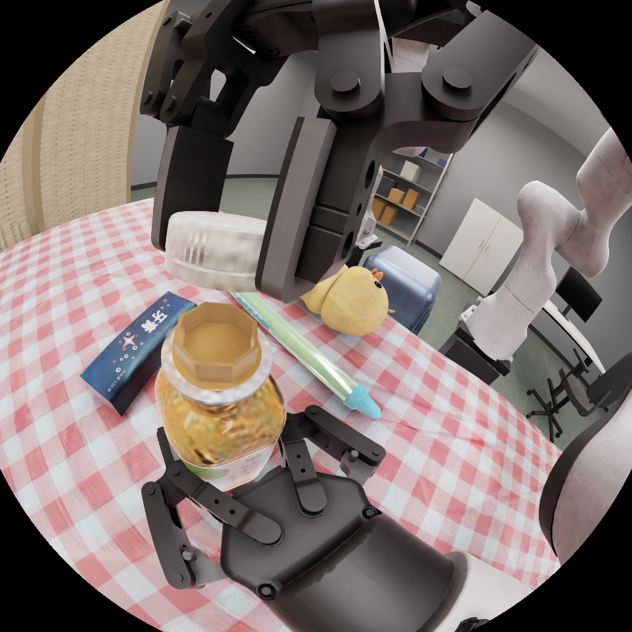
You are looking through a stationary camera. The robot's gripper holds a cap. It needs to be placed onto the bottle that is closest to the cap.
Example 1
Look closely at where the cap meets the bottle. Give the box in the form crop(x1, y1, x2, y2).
crop(120, 160, 370, 410)
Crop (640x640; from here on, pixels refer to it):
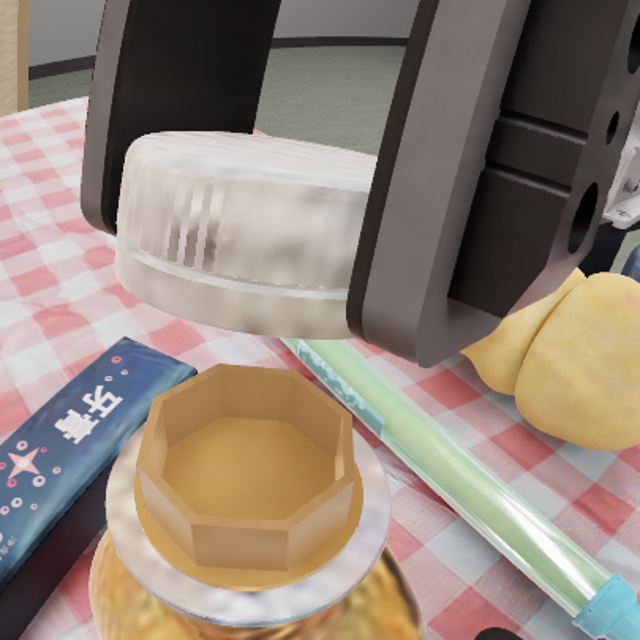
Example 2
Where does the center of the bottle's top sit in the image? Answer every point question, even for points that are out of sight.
(247, 437)
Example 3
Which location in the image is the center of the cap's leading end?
(275, 274)
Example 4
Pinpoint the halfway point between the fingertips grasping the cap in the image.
(283, 214)
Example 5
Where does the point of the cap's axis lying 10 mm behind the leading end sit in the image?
(290, 185)
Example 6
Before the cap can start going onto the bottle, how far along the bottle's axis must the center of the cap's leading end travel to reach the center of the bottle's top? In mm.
23.2 mm
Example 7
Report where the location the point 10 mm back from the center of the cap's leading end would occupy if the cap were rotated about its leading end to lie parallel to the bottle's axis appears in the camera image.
(285, 192)
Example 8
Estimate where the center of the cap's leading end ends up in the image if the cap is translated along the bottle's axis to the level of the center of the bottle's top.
(265, 423)
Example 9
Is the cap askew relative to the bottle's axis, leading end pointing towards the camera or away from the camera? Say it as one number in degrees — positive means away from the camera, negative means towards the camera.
-15
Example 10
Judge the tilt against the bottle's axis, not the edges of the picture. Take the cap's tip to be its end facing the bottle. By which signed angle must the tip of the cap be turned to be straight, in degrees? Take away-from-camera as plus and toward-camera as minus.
+15°
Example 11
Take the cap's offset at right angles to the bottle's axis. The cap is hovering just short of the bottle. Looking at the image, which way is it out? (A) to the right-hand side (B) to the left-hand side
A
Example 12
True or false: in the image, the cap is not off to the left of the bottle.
True
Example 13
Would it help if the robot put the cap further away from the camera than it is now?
No
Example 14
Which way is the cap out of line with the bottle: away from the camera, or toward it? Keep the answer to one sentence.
It is out of line away from the camera.
